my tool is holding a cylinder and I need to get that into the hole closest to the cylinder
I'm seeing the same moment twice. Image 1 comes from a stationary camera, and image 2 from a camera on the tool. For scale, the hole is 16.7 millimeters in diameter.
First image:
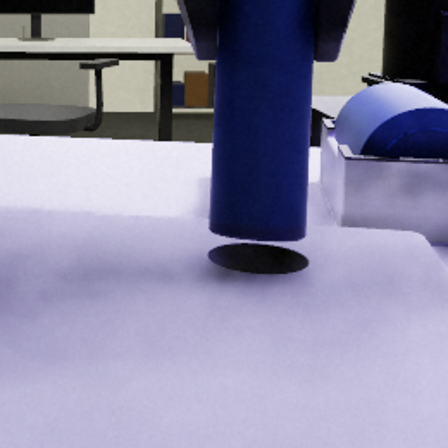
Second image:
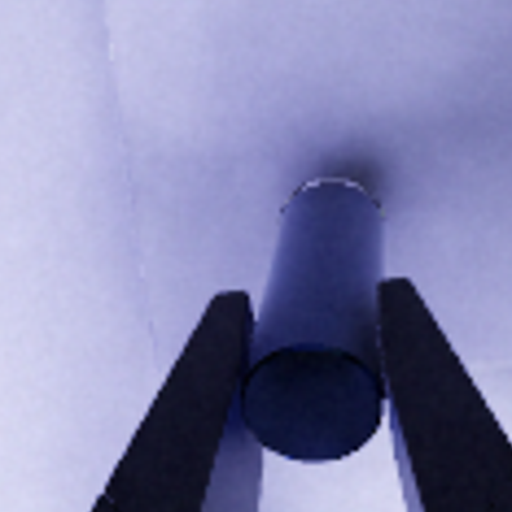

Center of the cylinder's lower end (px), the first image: (256, 234)
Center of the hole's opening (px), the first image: (257, 257)
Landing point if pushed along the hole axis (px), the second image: (333, 222)
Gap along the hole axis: 4 mm
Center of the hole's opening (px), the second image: (332, 232)
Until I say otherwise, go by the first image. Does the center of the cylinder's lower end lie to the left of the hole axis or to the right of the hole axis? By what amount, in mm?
0 mm
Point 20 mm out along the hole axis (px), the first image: (261, 143)
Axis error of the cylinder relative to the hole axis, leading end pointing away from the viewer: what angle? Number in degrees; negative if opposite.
-8
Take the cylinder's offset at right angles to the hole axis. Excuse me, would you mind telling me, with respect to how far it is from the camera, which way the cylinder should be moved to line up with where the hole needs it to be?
Farther from the camera
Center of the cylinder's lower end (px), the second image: (332, 230)
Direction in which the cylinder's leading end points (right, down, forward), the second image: [0.06, -0.35, 0.94]
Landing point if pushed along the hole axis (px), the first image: (255, 259)
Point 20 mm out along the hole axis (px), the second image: (325, 270)
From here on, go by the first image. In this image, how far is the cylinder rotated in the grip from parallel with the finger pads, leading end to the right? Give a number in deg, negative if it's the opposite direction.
-2
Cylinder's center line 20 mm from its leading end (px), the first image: (261, 117)
